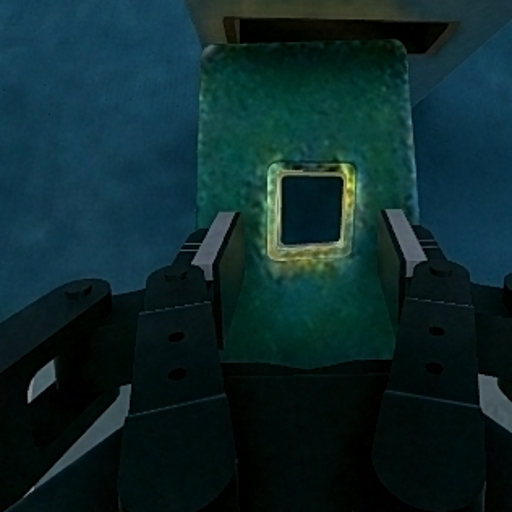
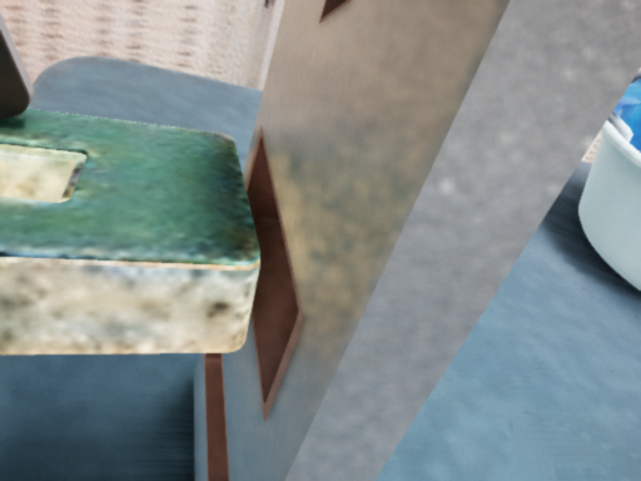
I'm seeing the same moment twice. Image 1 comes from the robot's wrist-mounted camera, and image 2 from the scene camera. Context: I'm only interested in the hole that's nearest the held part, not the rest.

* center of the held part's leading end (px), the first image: (305, 51)
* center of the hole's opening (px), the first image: (339, 38)
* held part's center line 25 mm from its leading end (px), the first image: (307, 119)
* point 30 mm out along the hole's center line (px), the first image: (341, 119)
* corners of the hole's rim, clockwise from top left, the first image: (233, 18), (451, 23), (424, 54), (239, 51)
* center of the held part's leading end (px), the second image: (241, 230)
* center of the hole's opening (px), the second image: (262, 252)
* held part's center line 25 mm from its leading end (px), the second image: (146, 223)
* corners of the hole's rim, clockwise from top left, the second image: (261, 134), (299, 313), (264, 406), (240, 215)
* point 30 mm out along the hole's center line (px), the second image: (142, 239)
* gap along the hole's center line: 4.2 mm
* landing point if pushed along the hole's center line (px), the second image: (256, 231)
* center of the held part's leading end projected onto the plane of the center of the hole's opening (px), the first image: (305, 40)
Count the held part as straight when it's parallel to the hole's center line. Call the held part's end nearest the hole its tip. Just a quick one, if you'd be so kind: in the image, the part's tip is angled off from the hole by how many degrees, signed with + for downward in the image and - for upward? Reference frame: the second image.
-3°
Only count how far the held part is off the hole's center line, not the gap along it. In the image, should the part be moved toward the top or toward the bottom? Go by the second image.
Bottom
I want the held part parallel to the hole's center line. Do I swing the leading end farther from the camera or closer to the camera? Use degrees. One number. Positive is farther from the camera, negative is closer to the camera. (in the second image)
1
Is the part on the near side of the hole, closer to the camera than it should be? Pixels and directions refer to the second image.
No
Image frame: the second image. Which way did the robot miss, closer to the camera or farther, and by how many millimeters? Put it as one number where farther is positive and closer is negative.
+11.2 mm
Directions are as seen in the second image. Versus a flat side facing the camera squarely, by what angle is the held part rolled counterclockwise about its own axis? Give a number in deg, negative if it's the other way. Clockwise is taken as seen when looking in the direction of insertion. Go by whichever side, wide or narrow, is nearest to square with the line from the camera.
-32
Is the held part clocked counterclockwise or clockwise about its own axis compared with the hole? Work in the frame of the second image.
counterclockwise
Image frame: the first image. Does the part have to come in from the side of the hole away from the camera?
Yes
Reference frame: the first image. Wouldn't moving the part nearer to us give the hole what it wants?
Yes
